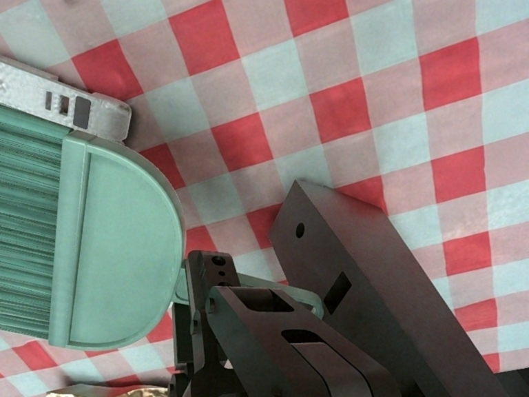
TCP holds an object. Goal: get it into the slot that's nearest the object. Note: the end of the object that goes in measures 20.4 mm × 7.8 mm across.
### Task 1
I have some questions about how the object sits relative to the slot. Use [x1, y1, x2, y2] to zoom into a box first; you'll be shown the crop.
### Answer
[260, 240, 400, 380]
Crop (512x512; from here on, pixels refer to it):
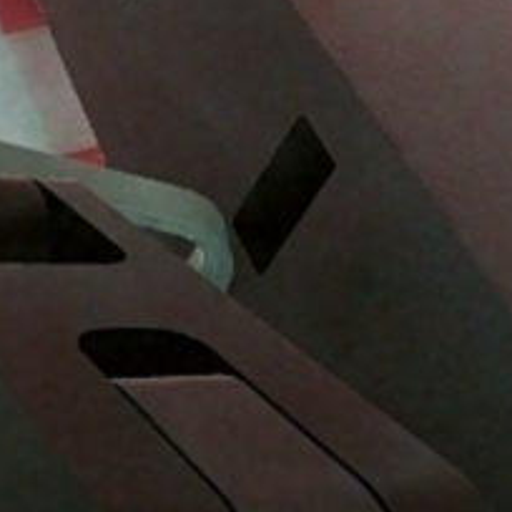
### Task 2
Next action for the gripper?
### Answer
Tilt the object's back end 6.9° down in the image and 11.8° towards the camera, pivoting on its leading end. Shift the object 11.4 mm up in the image. Then slide it straight in.
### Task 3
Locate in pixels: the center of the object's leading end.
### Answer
[223, 269]
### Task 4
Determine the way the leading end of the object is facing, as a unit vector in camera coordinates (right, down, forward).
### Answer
[0.94, 0.28, 0.18]
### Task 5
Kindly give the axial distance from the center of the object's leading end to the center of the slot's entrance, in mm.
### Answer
10.3
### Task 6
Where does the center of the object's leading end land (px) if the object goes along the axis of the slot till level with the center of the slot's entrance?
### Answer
[278, 274]
